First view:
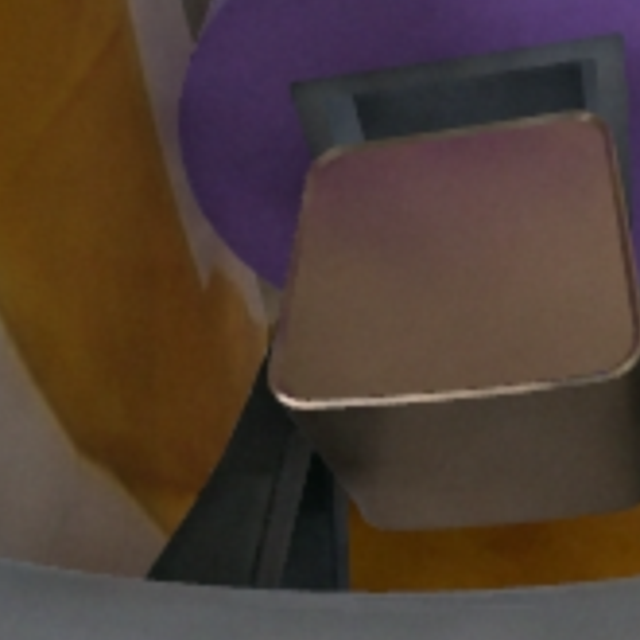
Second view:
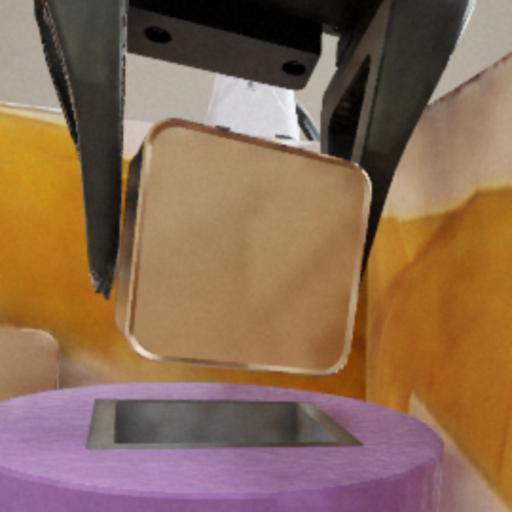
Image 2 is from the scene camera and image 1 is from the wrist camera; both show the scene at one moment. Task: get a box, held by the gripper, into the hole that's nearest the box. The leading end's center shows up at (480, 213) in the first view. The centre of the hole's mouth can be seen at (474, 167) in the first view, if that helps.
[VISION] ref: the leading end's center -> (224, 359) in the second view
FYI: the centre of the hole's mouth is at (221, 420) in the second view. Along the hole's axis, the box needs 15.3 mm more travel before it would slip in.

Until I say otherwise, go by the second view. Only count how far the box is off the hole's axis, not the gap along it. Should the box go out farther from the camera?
Yes

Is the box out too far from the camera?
No

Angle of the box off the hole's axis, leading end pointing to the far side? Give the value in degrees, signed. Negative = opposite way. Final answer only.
-1

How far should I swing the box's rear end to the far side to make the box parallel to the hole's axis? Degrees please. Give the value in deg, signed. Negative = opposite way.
-1

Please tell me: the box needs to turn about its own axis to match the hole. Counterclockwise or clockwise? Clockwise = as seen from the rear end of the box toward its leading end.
clockwise

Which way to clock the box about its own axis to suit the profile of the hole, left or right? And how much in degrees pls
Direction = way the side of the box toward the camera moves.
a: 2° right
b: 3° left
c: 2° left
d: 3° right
b

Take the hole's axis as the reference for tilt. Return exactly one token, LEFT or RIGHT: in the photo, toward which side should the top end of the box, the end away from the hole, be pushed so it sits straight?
LEFT

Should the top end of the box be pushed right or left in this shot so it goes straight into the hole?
Left.

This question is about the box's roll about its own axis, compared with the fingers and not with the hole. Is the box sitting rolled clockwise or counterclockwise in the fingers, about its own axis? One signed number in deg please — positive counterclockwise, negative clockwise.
4
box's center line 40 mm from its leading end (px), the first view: (481, 429)
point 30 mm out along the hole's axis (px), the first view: (486, 298)
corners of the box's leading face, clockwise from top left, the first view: (322, 143), (594, 102), (616, 269), (389, 298)
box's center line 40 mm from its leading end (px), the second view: (244, 183)
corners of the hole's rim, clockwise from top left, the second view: (115, 402), (297, 404), (340, 441), (111, 444)
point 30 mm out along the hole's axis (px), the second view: (227, 295)
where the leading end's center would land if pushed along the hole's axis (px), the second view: (220, 424)
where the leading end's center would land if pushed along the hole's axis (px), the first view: (474, 151)
